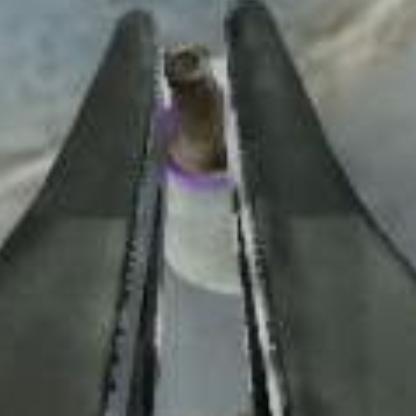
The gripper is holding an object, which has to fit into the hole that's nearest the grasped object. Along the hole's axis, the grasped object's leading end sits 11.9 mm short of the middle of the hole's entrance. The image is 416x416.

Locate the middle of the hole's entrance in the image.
(208, 134)
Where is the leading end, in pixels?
(210, 146)
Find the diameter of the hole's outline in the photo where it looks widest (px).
108 px
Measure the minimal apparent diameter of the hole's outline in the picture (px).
91 px
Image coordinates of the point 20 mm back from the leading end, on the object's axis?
(188, 69)
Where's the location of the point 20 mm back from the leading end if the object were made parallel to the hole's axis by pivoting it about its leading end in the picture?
(187, 70)
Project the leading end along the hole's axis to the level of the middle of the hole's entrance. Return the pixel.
(221, 181)
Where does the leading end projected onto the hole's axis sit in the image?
(196, 95)
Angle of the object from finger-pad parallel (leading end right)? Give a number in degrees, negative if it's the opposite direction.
6
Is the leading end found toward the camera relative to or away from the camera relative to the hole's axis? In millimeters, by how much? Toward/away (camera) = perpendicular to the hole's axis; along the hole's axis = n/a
toward, 8 mm
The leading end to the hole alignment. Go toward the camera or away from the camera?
away
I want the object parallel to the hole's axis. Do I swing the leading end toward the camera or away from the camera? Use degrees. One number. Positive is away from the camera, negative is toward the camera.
0
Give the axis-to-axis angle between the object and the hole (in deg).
0°
